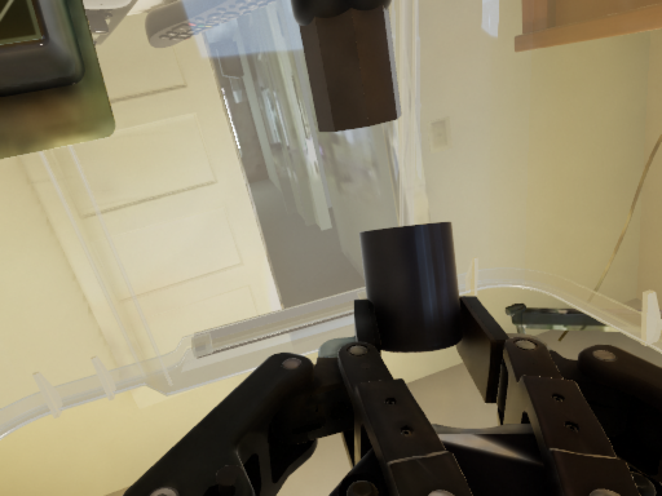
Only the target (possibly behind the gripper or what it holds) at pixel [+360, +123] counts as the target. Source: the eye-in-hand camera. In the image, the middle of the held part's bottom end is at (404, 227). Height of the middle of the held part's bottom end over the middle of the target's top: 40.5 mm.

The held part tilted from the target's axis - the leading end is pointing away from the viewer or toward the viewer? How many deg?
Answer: 20° away
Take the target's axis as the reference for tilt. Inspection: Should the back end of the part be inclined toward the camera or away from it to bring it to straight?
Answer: The back end should be inclined 20° away from the camera.
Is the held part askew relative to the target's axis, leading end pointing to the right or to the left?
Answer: Right
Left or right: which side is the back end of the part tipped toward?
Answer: Left
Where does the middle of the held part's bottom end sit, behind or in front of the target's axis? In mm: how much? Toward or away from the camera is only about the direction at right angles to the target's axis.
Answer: Can't tell exactly from this view: somewhere between 12.0 mm in front and 6.0 mm behind. A closer look or another angle would help.
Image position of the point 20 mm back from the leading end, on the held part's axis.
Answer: (410, 279)
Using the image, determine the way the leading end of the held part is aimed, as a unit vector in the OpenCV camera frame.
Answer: [-0.11, -0.99, -0.01]
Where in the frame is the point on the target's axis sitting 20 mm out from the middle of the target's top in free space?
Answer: (369, 180)
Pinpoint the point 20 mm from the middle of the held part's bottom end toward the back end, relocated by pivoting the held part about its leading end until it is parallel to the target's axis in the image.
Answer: (410, 274)
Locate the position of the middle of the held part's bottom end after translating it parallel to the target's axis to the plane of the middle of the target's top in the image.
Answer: (389, 117)
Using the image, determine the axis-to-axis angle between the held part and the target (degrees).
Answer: 20
